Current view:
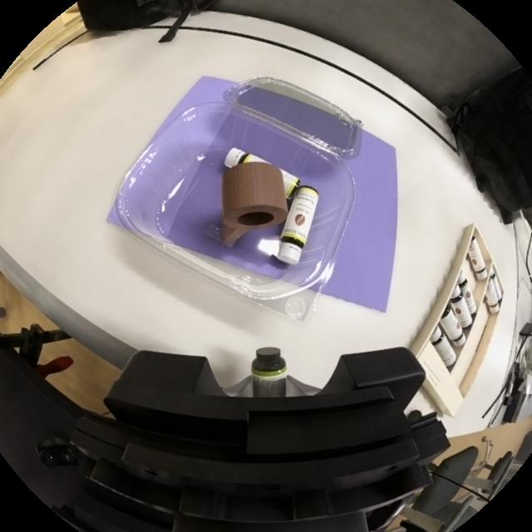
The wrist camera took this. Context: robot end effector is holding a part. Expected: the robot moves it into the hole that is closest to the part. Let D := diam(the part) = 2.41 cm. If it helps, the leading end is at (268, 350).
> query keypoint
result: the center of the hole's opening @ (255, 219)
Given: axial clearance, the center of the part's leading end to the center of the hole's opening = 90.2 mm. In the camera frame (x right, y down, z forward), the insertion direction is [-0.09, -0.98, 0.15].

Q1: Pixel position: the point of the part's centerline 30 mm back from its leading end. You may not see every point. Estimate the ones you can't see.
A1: (269, 389)

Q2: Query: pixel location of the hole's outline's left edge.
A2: (236, 220)

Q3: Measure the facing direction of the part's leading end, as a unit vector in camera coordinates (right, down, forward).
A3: [-0.03, -1.00, 0.05]

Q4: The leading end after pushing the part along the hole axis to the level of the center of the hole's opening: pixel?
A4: (256, 218)

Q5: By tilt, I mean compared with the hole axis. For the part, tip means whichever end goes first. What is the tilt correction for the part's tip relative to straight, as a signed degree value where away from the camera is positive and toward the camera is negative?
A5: +6°

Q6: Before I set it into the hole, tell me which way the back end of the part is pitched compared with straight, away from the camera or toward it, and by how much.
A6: Away from the camera by 6°

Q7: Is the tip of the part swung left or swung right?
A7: It's swung right.

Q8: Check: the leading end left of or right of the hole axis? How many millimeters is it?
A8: Right, 0.4 mm

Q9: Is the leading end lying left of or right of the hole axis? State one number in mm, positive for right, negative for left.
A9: +0.4
